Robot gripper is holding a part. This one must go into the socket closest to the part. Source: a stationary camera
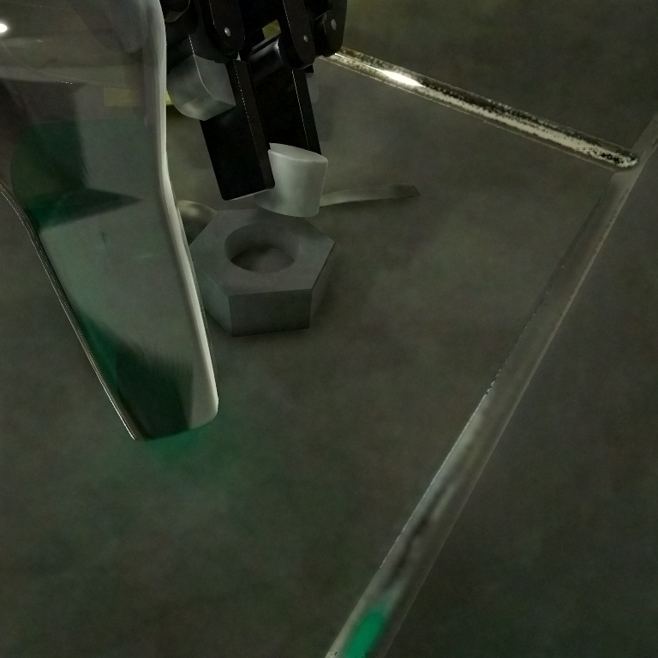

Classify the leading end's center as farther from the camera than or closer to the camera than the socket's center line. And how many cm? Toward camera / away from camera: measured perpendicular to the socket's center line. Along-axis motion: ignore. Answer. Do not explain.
1.51 cm farther
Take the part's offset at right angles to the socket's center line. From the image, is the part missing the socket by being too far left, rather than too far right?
No
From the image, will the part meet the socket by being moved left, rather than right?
Yes
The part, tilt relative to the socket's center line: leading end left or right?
Left
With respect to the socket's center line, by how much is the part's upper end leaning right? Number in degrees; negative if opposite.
9
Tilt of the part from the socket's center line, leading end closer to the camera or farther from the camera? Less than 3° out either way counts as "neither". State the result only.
Closer
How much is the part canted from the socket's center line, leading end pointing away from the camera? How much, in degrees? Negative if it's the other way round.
-18
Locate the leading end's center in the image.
(285, 205)
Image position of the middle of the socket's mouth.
(262, 246)
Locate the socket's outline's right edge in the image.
(300, 247)
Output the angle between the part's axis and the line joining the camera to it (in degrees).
75
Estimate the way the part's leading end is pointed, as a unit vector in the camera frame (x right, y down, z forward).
[-0.22, 0.83, 0.50]
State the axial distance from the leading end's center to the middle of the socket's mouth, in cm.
0.64
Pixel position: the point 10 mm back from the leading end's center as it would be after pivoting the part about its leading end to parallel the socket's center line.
(286, 179)
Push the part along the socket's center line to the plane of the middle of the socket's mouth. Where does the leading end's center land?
(285, 220)
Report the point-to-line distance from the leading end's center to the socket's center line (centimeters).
1.71
